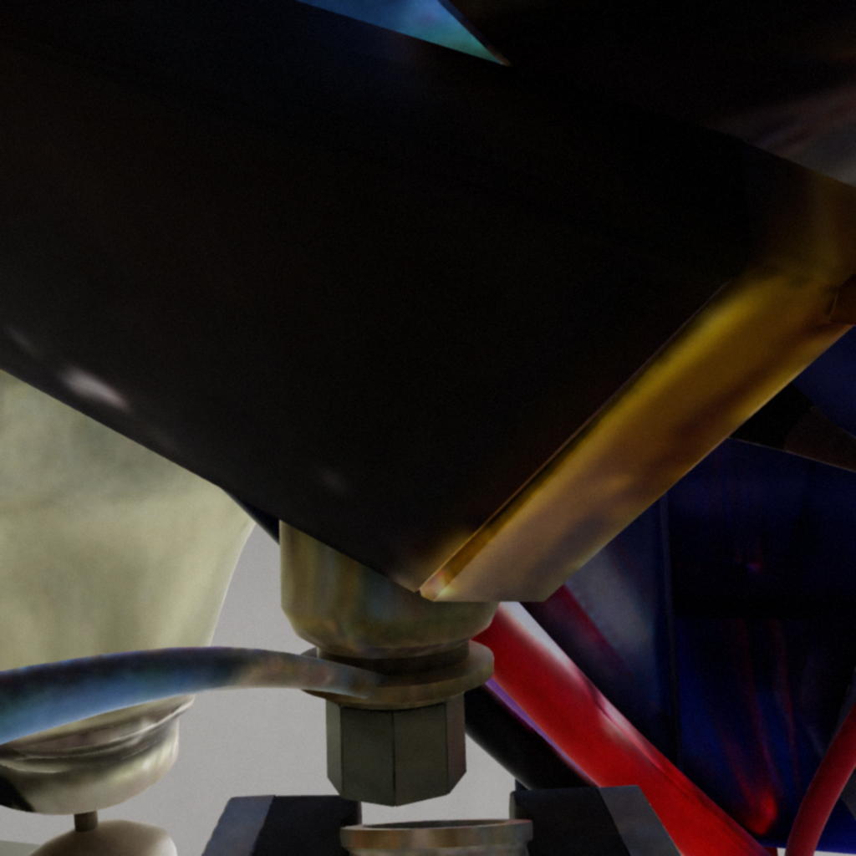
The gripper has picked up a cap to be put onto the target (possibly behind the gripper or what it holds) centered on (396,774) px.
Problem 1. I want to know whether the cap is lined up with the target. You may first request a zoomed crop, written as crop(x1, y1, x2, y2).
crop(320, 506, 670, 856)
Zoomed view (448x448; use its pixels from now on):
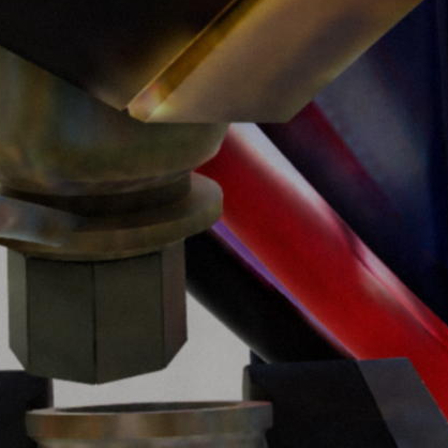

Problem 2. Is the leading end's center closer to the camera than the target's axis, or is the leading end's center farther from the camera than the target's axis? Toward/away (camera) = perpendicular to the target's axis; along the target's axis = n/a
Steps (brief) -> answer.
Leading end at [148, 406], target at [98, 343]
Gap along the axis ≈ 6.2 mm
Pushed straight on, it lands at [146, 327]
Its miss has a component of 13.6 px farther from the camera
Scale that way ≈ 5.27 px/mm
Offset = 13.6 / 5.27 = 2.6 mm
Final answer: farther

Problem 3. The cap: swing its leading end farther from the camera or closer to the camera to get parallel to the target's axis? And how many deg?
closer, 23°

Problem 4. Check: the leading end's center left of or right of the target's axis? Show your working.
Leading end at [148, 406], target at [98, 343]
Gap along the axis ≈ 6.2 mm
Pushed straight on, it lands at [146, 327]
Its miss has a component of 48.3 px right
Scale that way ≈ 12.64 px/mm
Offset = 48.3 / 12.64 = 3.8 mm
Final answer: right

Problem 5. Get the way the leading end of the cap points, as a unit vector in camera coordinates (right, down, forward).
[-0.03, -0.89, 0.45]

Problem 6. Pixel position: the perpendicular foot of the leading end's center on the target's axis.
[100, 425]
